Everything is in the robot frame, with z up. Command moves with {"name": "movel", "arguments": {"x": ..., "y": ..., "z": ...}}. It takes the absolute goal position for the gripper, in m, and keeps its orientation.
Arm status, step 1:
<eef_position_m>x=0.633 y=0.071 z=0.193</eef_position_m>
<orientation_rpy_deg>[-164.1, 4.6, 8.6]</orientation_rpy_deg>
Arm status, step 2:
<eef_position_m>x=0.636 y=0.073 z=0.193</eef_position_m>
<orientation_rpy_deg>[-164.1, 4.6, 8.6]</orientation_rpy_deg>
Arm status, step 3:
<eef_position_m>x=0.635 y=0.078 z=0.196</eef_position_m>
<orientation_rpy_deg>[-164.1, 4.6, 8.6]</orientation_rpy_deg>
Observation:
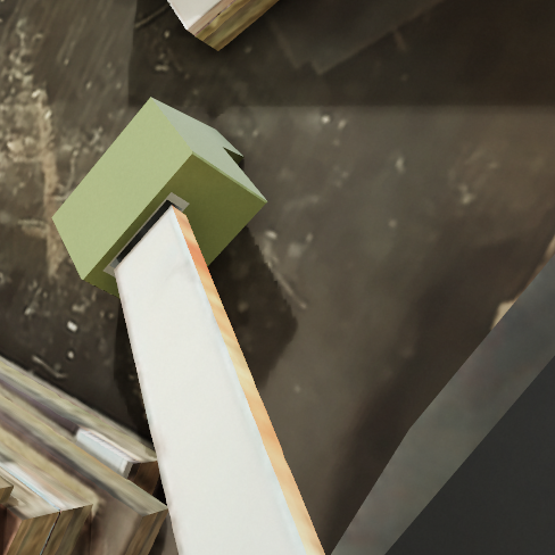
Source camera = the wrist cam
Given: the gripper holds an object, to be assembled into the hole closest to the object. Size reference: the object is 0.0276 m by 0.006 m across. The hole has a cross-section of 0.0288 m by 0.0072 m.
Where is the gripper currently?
x=0.635 y=0.078 z=0.196

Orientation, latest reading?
[-164.1, 4.6, 8.6]

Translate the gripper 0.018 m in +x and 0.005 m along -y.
{"name": "movel", "arguments": {"x": 0.653, "y": 0.073, "z": 0.196}}
